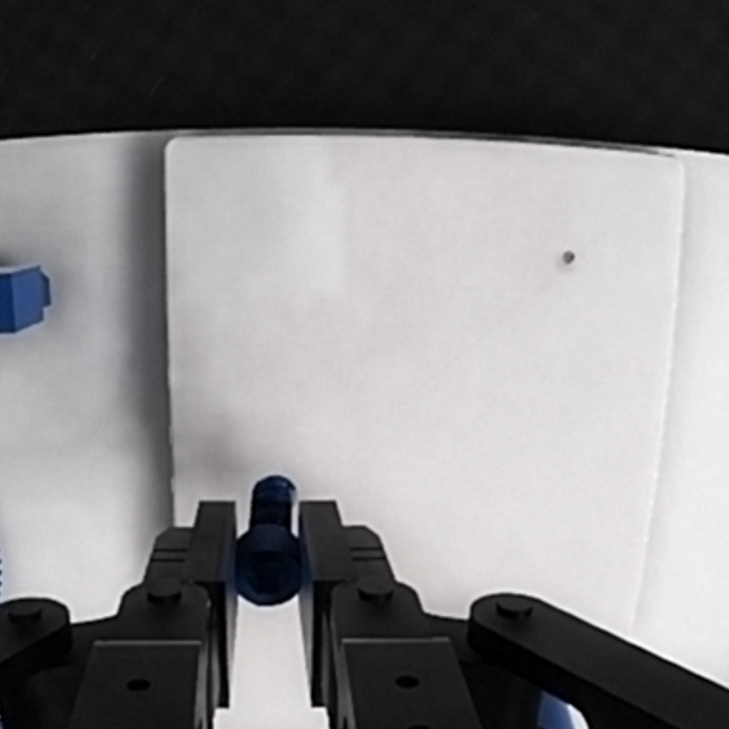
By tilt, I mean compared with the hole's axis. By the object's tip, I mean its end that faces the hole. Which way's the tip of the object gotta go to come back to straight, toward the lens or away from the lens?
Away
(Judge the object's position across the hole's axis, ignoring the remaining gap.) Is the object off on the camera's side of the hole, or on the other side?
the camera's side
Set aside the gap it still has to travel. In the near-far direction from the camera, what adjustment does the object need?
Move it farther from the camera.
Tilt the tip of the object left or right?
Right
